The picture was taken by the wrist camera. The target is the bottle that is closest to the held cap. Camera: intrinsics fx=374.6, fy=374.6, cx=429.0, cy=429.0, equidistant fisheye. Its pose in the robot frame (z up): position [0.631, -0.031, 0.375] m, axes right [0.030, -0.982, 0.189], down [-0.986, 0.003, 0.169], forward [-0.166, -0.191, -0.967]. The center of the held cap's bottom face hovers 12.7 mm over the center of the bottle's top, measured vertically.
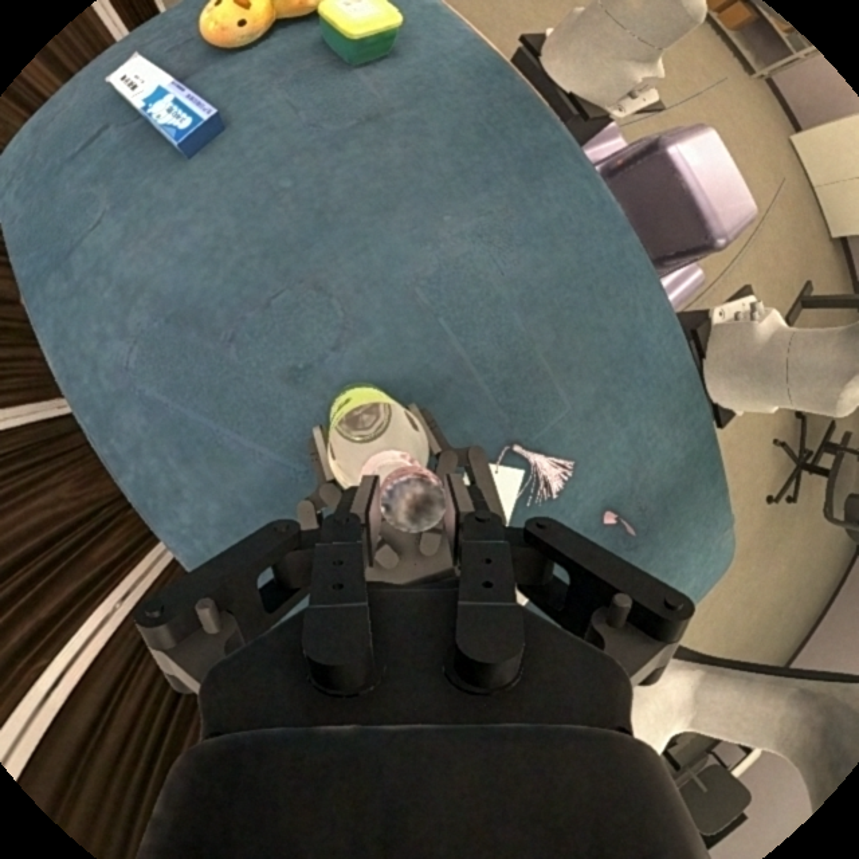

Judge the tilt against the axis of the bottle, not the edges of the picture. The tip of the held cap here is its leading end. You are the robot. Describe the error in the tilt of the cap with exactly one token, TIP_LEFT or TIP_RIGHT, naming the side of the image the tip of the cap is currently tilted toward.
TIP_RIGHT
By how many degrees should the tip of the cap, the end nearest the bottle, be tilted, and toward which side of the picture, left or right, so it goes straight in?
10° to the left
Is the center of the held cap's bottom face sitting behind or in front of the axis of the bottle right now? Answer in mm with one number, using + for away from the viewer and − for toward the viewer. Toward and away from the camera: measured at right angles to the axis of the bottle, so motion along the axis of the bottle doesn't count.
+2.2
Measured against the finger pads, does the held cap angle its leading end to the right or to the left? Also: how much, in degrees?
0°
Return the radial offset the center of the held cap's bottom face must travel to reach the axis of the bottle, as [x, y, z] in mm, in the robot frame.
[0.1, 6.3, 0.0]
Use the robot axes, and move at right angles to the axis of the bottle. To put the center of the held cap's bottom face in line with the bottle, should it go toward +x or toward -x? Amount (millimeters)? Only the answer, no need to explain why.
+x, 0.1 mm
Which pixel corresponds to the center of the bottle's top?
(394, 486)
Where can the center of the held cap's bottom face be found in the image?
(412, 496)
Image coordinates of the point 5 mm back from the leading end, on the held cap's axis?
(412, 501)
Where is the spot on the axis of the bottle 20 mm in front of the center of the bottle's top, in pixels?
(399, 502)
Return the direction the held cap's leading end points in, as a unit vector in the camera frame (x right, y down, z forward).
[-0.04, -0.27, 0.96]
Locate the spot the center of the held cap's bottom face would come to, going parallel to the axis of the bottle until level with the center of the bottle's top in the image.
(408, 486)
